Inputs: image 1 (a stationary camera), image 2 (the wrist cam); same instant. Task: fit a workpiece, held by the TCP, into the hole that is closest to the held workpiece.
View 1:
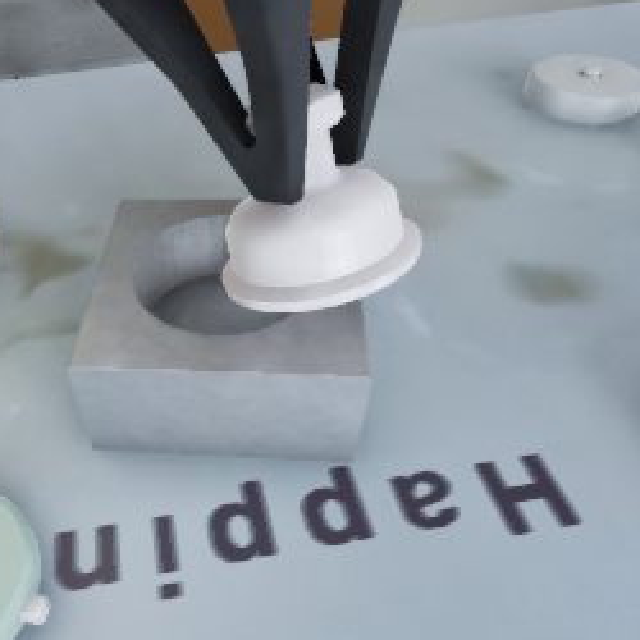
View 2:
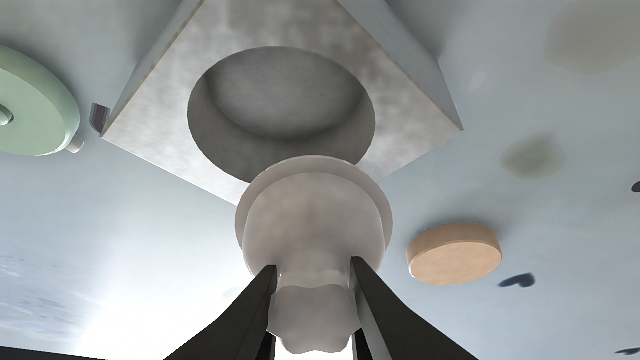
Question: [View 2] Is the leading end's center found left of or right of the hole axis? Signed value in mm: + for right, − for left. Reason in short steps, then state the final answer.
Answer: Leading end at (313, 224), hole at (282, 130)
Gap along the axis ≈ 15.0 mm
Pushed straight in, it lands at (313, 190)
Its miss has a component of 32.4 px right
Scale that way ≈ 2.95 px/mm
Offset = 32.4 / 2.95 = 11.0 mm
So: 11.0

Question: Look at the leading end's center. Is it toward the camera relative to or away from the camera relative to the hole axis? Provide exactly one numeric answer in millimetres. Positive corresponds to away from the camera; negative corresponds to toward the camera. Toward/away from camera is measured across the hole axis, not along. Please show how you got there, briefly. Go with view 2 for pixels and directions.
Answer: View 2: leading end at (313, 224), hole at (282, 130)
View 1: leading end at (318, 262), hole at (222, 269)
Let g be the gap along the axis, d the offset away from view 2's camera, and s the offset to the right in view 2
s ≈ 11.0 mm
In view 2 it looks 30.9 mm out along the axis: 0.67 g + 0.74 d - 0.05 s = 30.9
In view 1 it looks 0.7 mm out along the axis: 0.77 g - 0.52 d + 0.38 s = 0.7
Solving: g = 15.0 mm, d = 28.9 mm
So: 28.9

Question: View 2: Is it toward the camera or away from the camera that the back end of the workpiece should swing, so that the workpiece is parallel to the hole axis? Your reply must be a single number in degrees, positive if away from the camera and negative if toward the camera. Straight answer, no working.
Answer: 22

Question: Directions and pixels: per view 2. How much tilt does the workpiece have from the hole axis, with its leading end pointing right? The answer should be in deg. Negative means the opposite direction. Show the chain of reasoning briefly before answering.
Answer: Leading end at (313, 224)
30 mm back along its center line: (313, 286)
If it were straight, that would be at (314, 310)
The difference has a component of 2.7 px left
At about 3.53 px/mm, that's 2.7 / 3.53 = 0.8 mm
Its back end leans asin(0.8 / 30) = 2° that way, so its leading end points right
So: 2
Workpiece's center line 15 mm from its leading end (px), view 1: (307, 210)
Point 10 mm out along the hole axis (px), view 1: (221, 243)
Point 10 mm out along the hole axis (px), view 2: (281, 153)
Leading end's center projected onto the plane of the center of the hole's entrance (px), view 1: (313, 303)
